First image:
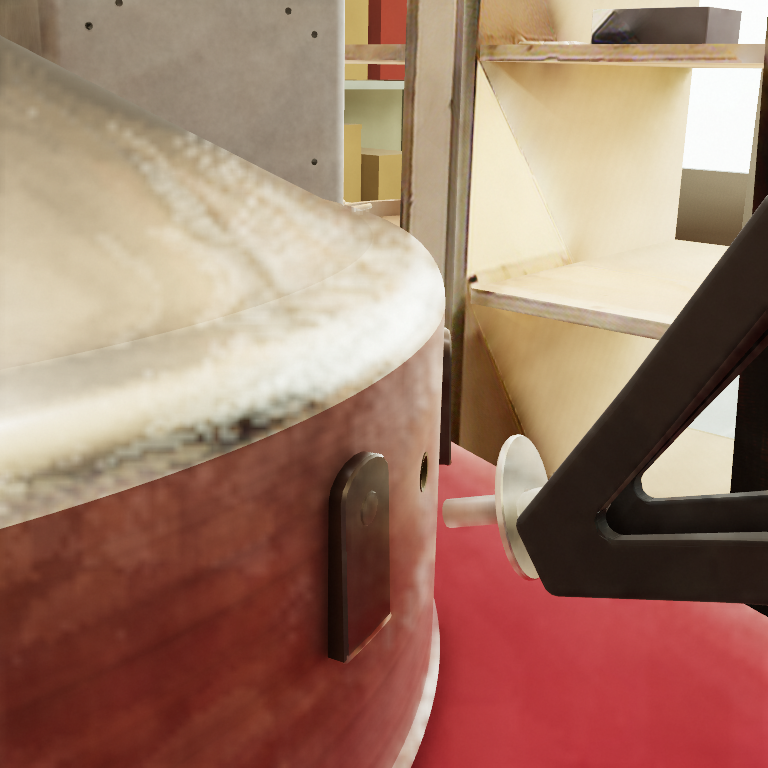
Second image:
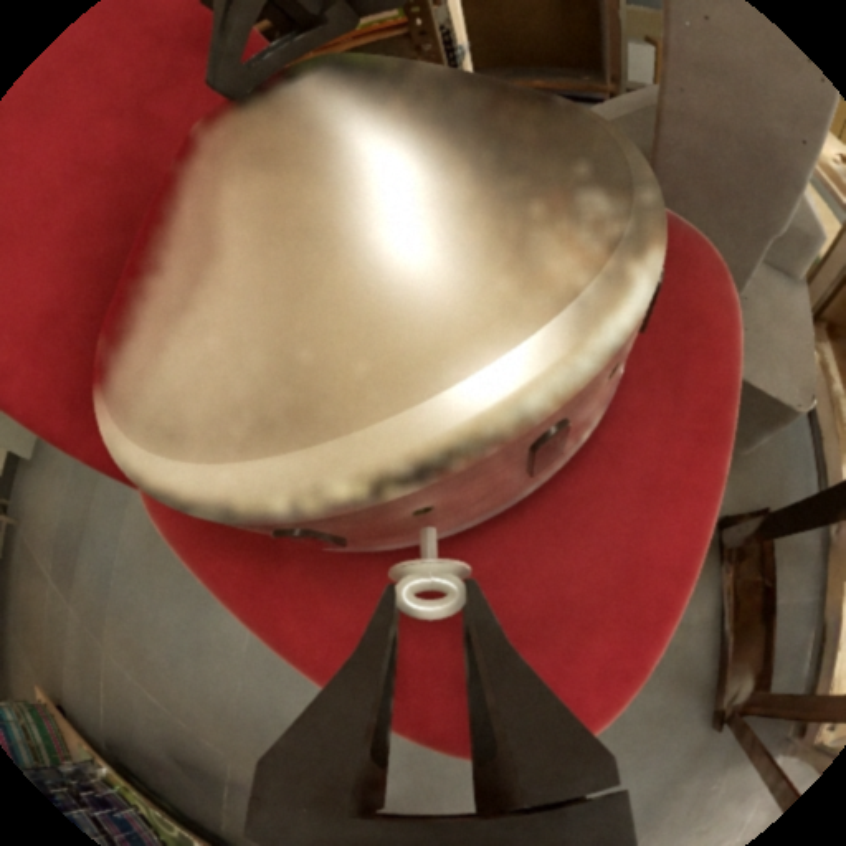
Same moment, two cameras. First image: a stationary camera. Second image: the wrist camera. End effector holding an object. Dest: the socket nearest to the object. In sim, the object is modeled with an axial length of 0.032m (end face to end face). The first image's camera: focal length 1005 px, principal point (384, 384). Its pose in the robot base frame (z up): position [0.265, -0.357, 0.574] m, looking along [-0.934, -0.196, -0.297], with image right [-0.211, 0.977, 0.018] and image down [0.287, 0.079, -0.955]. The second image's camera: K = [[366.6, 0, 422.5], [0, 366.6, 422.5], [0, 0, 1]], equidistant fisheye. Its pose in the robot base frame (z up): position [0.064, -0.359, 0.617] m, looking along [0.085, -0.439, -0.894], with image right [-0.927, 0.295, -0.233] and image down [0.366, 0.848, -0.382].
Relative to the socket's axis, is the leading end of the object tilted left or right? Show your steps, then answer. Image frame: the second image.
Leading end at (428, 530)
30 mm back along its center line: (431, 614)
If it were straight, that would be at (455, 611)
The difference has a component of 22.8 px left
At about 3.1 px/mm, that's 22.8 / 3.1 = 7.4 mm
Its tail end leans asin(7.4 / 30) = 14° that way, so its leading end points right
Answer: right
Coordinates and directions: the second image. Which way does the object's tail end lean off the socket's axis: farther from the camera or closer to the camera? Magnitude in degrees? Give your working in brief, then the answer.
If it were straight, the object would be seen about 80° from end-on
It's seen about 66° from end-on
Its tail end leans 80 - 66 = 14° closer to the camera, so its leading end points farther from the camera
Answer: closer, 14°
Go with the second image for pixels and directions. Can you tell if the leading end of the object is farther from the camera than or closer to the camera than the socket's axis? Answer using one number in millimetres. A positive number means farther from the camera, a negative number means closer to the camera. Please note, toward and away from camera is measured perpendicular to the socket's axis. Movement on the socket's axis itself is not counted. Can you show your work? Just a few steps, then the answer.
The second image: leading end at (428, 530), socket at (422, 511)
The first image: leading end at (448, 513), socket at (425, 472)
Let g be the gap along the axis, d the offset away from the second image's camera, and s the offset to the right in the second image
s ≈ -0.2 mm
In the second image it looks 6.6 mm out along the axis: 0.98 g + 0.22 d = 6.6
In the first image it looks 7.5 mm across the axis (down is positive): 0.98 d - 0.21 s = 7.5
Solving: g = 5.0 mm, d = 7.6 mm
Answer: 7.6
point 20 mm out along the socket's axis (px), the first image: (528, 482)
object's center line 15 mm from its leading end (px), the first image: (520, 507)
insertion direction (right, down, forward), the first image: [-0.98, -0.08, 0.20]
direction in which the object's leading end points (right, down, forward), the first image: [-0.88, 0.14, 0.45]
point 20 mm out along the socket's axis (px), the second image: (441, 569)
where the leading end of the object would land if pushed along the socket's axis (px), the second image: (423, 516)
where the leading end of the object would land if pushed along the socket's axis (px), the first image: (422, 510)
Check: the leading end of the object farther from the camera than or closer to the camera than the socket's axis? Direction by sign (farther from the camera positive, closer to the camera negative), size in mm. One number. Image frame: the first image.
1.6
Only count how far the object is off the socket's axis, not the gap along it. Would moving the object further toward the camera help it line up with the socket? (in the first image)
Yes
